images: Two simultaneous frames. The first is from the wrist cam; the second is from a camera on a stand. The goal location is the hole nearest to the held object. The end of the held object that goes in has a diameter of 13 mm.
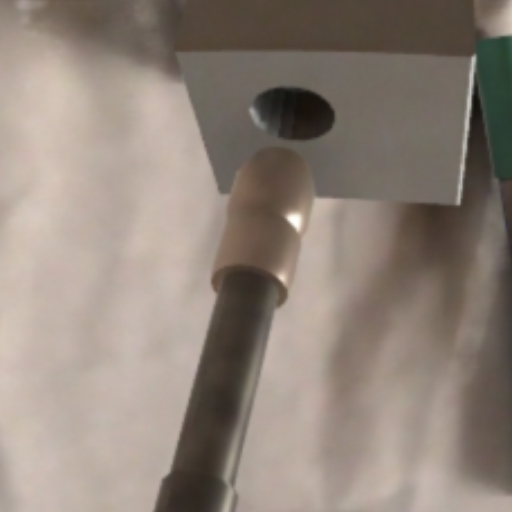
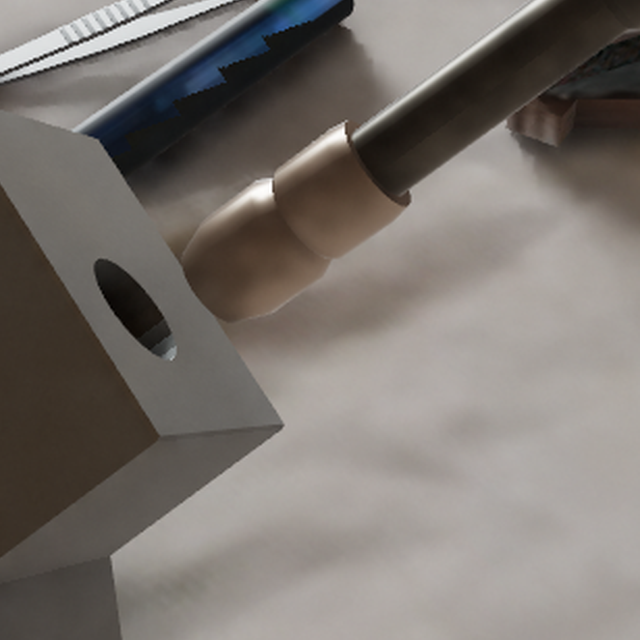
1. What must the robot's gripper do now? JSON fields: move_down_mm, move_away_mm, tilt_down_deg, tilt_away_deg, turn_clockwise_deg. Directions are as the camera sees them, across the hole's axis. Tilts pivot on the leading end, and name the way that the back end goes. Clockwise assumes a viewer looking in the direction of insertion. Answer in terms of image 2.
{"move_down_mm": -3.1, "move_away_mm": -4.5, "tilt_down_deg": 0, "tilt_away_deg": 8, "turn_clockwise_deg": 0}
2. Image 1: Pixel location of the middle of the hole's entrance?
(292, 114)
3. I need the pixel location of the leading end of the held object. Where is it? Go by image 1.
(280, 163)
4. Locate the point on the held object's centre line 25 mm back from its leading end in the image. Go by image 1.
(250, 285)
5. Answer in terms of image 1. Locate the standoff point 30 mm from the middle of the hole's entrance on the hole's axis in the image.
(269, 274)
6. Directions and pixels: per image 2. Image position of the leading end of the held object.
(204, 291)
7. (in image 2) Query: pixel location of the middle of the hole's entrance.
(135, 308)
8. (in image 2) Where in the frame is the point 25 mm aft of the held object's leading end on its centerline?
(373, 166)
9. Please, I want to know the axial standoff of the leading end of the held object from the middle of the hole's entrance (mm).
6.2
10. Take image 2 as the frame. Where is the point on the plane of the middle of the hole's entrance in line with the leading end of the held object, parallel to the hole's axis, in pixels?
(162, 323)
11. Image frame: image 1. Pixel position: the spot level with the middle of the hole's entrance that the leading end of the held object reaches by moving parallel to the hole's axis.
(285, 134)
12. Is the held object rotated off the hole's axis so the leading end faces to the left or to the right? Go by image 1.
Right
